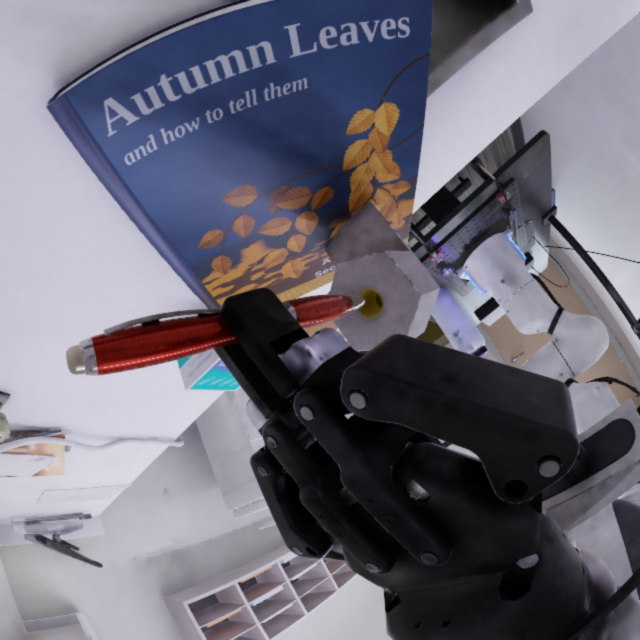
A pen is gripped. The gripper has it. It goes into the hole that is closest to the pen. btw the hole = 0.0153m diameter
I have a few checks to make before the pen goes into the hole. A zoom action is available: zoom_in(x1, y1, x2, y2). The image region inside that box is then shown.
zoom_in(290, 230, 410, 350)
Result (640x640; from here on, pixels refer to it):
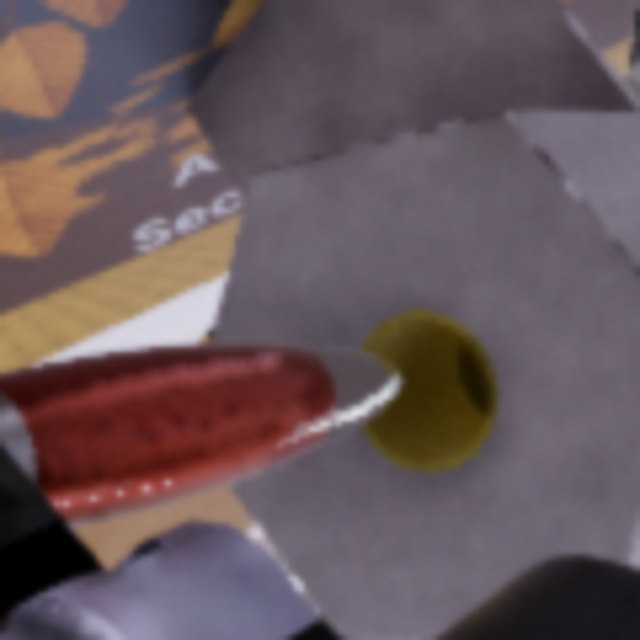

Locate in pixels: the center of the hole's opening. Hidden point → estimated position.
(423, 392)

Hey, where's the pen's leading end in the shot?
(386, 380)

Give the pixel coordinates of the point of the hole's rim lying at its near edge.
(486, 373)

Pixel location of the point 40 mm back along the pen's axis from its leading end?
(103, 435)

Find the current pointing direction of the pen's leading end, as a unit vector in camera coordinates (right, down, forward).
[0.67, -0.15, 0.73]

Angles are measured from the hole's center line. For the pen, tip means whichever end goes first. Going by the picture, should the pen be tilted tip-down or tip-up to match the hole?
tip-up

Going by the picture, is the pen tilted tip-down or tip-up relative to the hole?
tip-down

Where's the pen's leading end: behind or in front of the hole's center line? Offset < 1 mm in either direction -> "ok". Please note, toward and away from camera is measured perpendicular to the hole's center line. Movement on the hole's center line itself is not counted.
in front

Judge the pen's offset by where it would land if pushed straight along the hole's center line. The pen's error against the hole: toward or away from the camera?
Toward

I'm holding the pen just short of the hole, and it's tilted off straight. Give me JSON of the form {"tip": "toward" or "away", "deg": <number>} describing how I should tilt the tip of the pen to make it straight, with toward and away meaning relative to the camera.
{"tip": "away", "deg": 7}

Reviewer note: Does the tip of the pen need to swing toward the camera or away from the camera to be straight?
The tip needs to swing 7° away from the camera.
